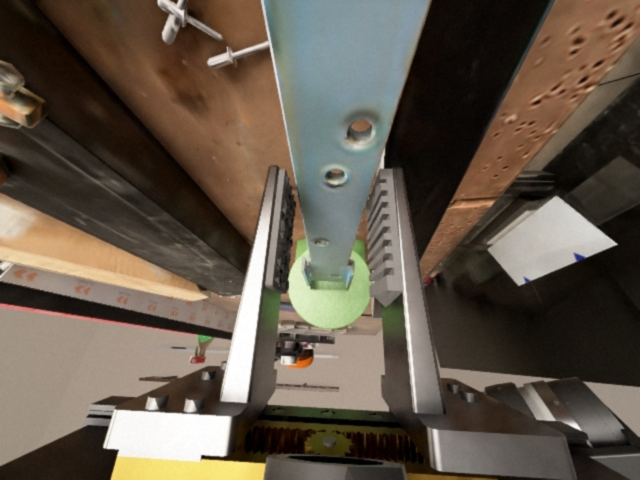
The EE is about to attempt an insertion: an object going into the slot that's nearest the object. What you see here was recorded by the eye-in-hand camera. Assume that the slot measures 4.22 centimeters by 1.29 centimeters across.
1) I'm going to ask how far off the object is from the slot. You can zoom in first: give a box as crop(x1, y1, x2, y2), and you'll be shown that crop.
crop(280, 210, 420, 350)
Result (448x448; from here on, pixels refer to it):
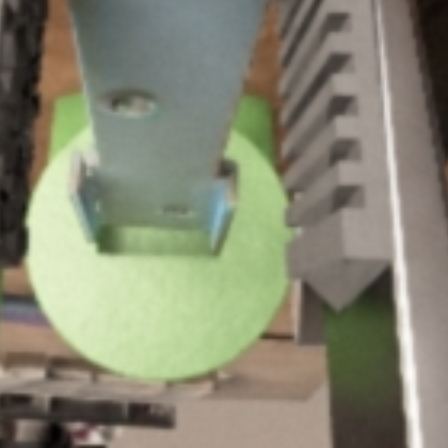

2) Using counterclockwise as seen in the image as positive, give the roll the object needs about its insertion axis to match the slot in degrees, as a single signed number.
3

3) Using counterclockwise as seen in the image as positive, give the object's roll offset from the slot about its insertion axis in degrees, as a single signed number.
-3

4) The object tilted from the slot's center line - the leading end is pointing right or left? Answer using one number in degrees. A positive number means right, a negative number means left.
-1
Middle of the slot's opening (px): [158, 236]
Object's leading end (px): [155, 232]
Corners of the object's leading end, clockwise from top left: [91, 211], [221, 220], [220, 254], [88, 244]
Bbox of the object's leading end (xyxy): [88, 211, 221, 254]
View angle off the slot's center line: 2°
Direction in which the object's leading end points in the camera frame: [0.03, 0.41, 0.91]

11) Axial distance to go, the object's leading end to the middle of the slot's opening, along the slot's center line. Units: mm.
Hard to tell from nearly end-on: about 21 to 45 mm. A look from the side would help.

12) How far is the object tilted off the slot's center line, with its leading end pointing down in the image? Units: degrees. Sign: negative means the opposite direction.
11

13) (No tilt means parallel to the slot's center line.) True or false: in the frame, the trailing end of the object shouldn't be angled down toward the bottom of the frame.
False
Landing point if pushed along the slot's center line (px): [156, 235]
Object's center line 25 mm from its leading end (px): [155, 211]
